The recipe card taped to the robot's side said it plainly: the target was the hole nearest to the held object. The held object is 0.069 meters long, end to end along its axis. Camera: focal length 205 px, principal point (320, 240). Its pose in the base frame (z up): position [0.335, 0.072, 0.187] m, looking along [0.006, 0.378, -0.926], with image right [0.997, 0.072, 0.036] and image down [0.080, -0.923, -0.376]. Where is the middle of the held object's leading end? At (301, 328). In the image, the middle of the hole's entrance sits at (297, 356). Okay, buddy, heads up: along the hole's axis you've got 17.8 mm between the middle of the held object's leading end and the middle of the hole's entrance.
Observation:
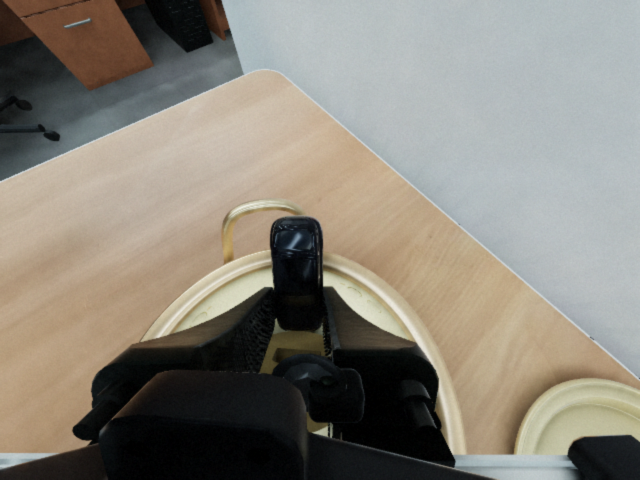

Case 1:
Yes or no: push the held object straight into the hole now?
No. Swing the held object's rear end 6° right and 11° away from the camera, pivoting on its leading end. Shift the held object 0.8 mm left. Then guide it straight in.

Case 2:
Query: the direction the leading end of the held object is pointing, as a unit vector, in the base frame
[0.09, -0.80, -0.59]

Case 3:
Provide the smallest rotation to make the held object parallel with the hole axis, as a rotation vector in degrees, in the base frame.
[-11, 2, -5]

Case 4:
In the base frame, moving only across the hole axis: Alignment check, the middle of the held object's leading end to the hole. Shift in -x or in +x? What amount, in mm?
-x, 0.8 mm
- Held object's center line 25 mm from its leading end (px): (299, 291)
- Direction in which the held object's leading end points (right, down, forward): [0.01, 0.97, 0.25]
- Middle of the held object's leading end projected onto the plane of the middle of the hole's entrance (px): (298, 357)
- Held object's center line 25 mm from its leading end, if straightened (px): (304, 288)
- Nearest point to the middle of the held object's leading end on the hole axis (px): (299, 328)
